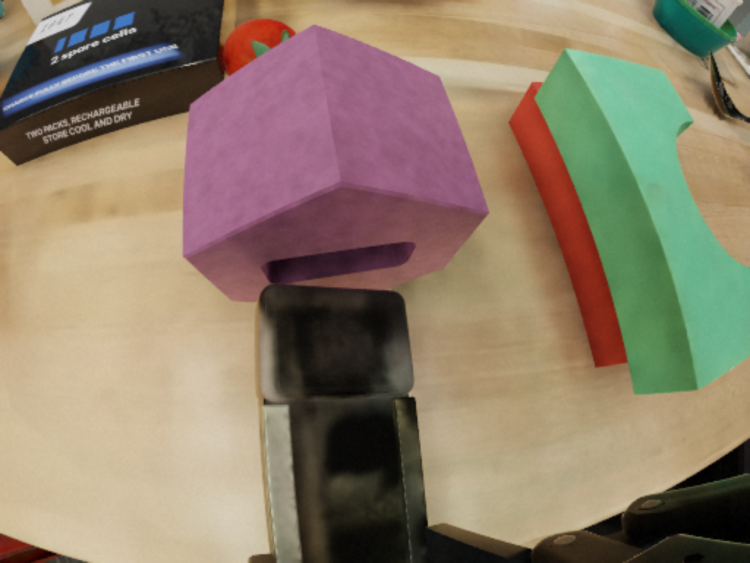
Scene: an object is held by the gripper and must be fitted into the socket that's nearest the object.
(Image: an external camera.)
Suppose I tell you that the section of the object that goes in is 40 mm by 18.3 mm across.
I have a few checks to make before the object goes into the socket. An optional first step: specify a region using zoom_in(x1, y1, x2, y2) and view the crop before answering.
zoom_in(100, 123, 540, 563)
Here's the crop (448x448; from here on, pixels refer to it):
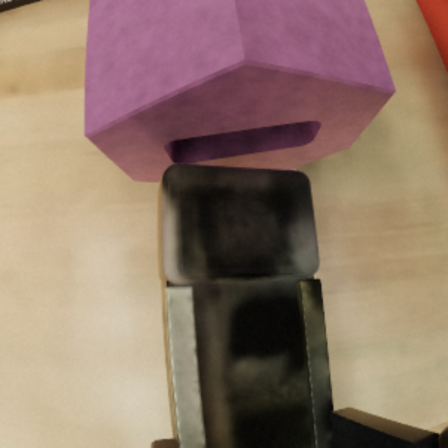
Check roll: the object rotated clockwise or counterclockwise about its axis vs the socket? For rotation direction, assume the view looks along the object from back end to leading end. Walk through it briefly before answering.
Across its leading end, its midline runs from x=165, y=169 to x=296, y=177
Matched to the socket, that would run from x=165, y=177 to x=303, y=170
So it's rolled about 19° clockwise
Answer: Clockwise
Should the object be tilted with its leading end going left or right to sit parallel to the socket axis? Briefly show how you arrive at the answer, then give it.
Leading end at x=234, y=174
50 mm back along its center line: x=248, y=366
If it were straight, that would be at x=268, y=360
The difference has a component of 19.8 px left
At about 3.98 px/mm, that's 19.8 / 3.98 = 5.0 mm
Its back end leans asin(5.0 / 50) = 6° that way, so its leading end points right
Answer: Left
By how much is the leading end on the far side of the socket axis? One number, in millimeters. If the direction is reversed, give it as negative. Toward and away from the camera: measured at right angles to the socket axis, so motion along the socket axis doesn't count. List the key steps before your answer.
Leading end at x=234, y=174, socket at x=243, y=143
Gap along the axis ≈ 9.4 mm
Pushed straight in, it lands at x=229, y=141
Its miss has a component of 4.7 px towards the camera
Scale that way ≈ 1.16 px/mm
Offset = 4.7 / 1.16 = 4.1 mm
Answer: -4.1
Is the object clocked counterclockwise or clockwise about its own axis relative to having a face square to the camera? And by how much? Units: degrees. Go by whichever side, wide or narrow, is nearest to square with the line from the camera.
19° clockwise
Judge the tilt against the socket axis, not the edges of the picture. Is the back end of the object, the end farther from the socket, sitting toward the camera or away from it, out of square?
Toward the camera
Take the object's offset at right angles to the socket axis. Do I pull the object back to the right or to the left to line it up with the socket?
right
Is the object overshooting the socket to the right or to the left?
left
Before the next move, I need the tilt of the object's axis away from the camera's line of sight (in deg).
70
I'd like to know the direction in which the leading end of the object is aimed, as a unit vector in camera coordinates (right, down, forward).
[-0.09, -0.93, 0.36]
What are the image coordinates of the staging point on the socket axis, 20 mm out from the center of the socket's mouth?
x=255, y=212
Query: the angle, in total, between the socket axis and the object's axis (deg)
8
